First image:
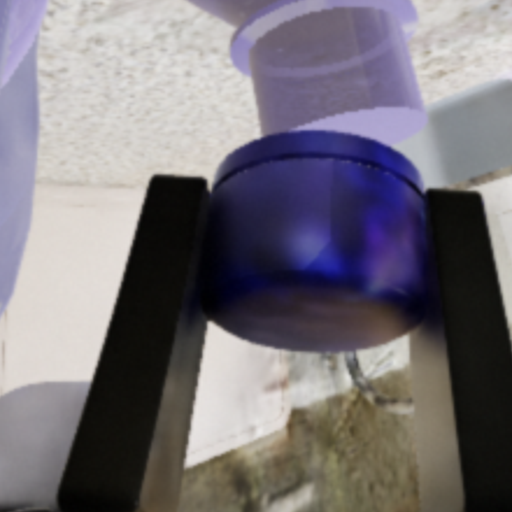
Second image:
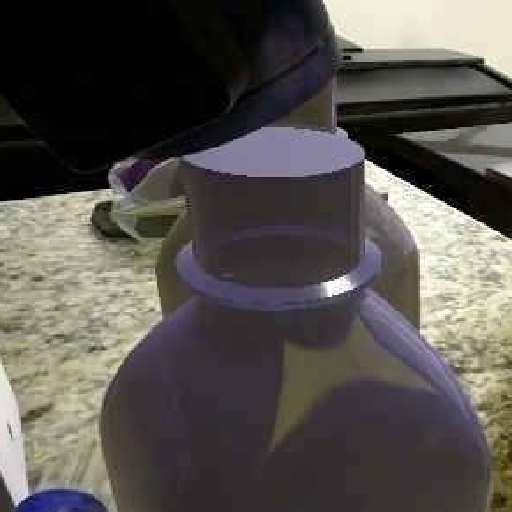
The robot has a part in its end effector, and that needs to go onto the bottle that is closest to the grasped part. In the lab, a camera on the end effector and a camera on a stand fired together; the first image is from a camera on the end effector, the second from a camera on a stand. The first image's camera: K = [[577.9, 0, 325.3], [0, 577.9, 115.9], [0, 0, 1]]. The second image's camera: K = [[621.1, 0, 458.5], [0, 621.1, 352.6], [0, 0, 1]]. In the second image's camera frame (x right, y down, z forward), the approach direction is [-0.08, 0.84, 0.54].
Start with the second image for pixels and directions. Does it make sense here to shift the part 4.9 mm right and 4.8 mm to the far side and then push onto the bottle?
No. Swing the part's tail end 22.2° right and 6.3° to the far side, pivoting on its leading end. Then make that move, and slide it straight on.
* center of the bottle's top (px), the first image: [346, 139]
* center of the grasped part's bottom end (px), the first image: [318, 192]
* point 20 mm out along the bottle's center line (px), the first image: [375, 268]
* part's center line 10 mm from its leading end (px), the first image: [315, 256]
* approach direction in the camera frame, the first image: [-0.19, -0.93, 0.32]
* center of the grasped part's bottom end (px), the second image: [232, 95]
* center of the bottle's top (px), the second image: [274, 148]
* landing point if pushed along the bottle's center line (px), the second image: [239, 158]
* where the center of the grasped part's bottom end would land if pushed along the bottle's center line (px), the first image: [308, 140]
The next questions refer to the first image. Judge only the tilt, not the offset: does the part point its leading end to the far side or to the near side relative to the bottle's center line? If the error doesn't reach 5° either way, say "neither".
far side
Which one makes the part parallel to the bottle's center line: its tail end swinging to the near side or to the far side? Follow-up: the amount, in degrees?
20.4° to the far side
